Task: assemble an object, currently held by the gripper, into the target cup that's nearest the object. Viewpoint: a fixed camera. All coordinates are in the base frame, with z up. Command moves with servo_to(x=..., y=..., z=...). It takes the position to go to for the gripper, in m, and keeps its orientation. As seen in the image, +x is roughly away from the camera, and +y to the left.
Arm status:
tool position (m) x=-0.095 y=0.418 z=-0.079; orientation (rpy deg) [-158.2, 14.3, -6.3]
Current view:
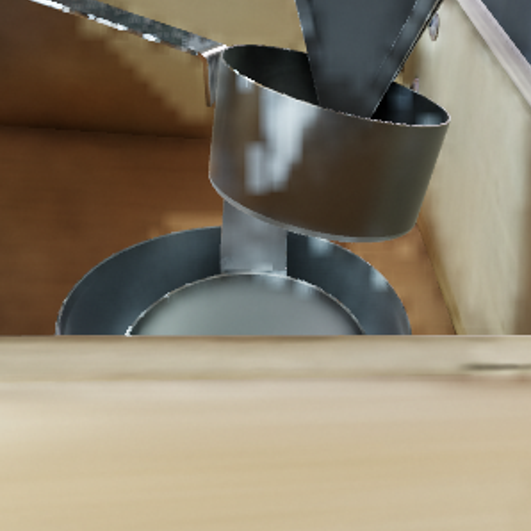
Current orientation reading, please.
[-158.2, 14.3, -6.3]
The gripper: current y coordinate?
0.418
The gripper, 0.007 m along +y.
servo_to(x=-0.095, y=0.425, z=-0.079)
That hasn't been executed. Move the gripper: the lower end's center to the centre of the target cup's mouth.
servo_to(x=-0.123, y=0.428, z=-0.099)
